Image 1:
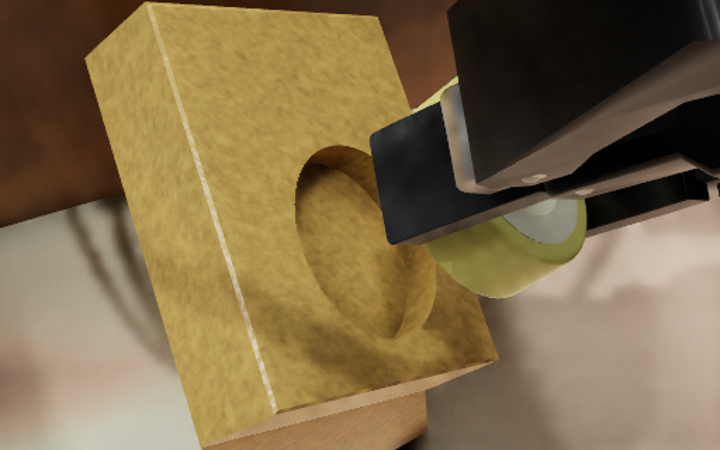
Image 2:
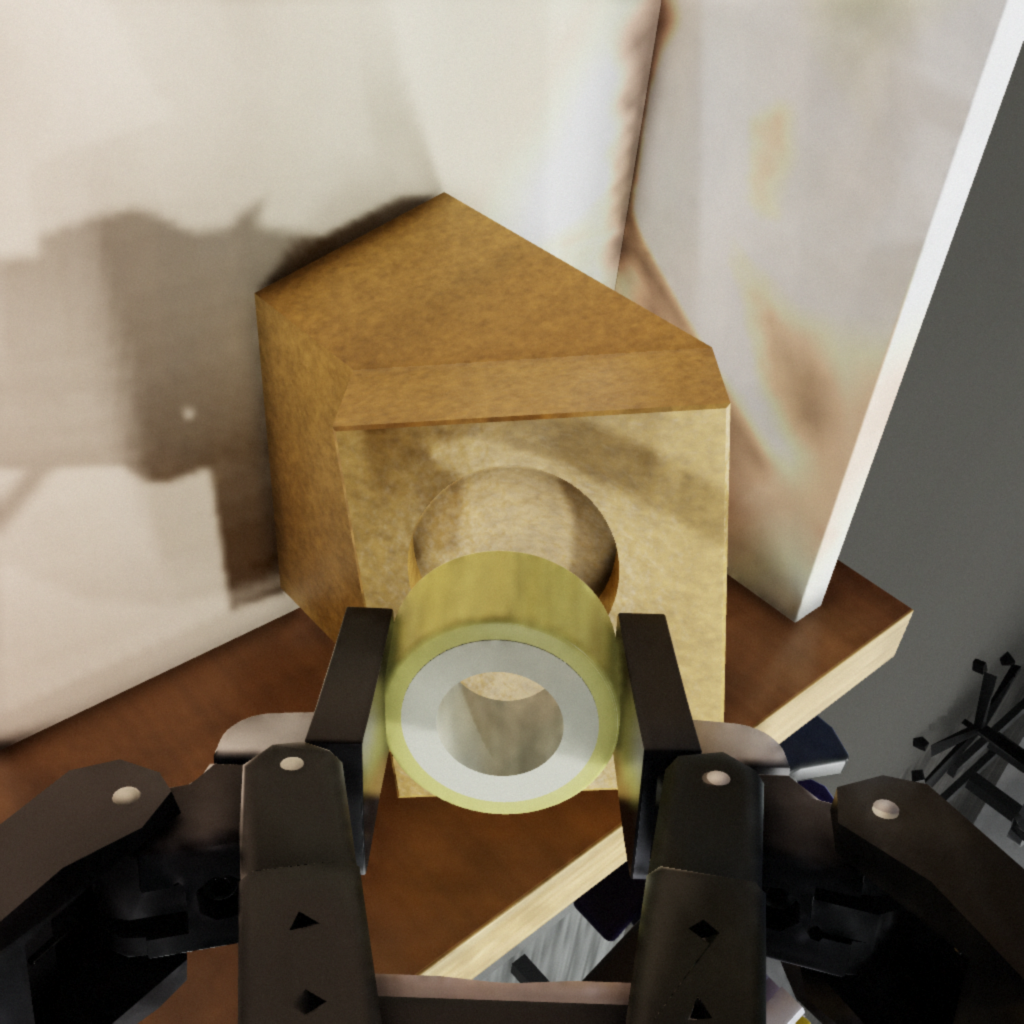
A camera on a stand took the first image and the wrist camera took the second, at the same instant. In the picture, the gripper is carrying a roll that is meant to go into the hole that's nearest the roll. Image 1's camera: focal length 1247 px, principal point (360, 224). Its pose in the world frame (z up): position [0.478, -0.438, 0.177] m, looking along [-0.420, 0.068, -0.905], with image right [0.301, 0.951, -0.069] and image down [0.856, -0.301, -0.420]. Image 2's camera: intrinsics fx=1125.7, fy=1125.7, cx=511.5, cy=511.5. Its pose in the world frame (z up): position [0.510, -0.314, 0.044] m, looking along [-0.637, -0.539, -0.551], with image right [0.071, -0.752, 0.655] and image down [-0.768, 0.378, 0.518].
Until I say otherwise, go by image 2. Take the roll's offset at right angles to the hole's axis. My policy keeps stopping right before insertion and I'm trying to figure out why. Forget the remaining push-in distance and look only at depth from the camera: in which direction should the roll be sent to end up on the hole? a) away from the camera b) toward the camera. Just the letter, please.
a
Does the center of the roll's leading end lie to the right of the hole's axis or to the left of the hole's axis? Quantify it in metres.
0.001 m left
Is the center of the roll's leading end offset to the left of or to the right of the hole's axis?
Left
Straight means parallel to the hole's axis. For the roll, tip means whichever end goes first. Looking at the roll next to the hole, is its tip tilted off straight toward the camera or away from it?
Its tip is tilted off toward the camera.
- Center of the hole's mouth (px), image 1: (368, 240)
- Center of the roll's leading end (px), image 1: (462, 203)
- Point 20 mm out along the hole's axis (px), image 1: (432, 204)
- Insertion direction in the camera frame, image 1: [-0.64, 0.37, 0.67]
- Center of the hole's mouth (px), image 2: (513, 572)
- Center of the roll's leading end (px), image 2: (504, 651)
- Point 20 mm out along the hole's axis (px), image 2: (510, 639)
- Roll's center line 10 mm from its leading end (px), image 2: (502, 695)
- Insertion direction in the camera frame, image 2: [0.03, -0.51, 0.86]
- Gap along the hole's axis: 0.027 m
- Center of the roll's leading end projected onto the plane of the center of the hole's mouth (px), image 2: (509, 560)
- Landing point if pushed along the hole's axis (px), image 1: (374, 252)
